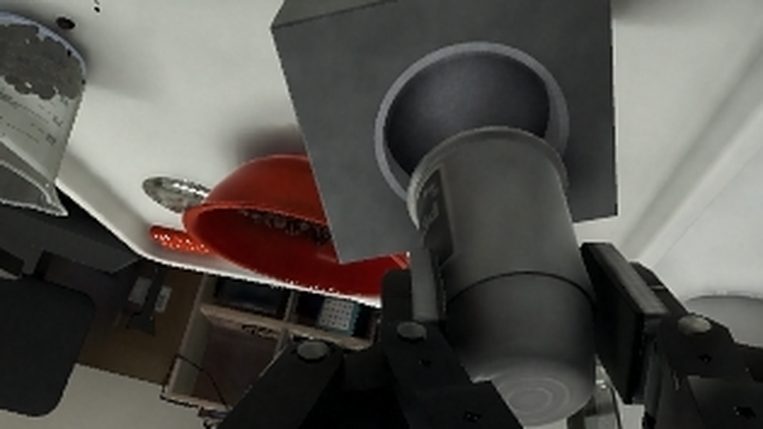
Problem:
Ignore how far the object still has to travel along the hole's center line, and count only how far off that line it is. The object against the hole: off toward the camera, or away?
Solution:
away

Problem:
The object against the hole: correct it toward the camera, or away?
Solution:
toward the camera

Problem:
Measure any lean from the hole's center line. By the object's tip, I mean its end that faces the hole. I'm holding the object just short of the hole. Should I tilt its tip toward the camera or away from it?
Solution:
Away from the camera.

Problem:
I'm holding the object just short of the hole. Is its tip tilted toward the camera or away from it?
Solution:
Toward the camera.

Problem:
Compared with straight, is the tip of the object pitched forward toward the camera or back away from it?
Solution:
The tip is pitched forward toward the camera.
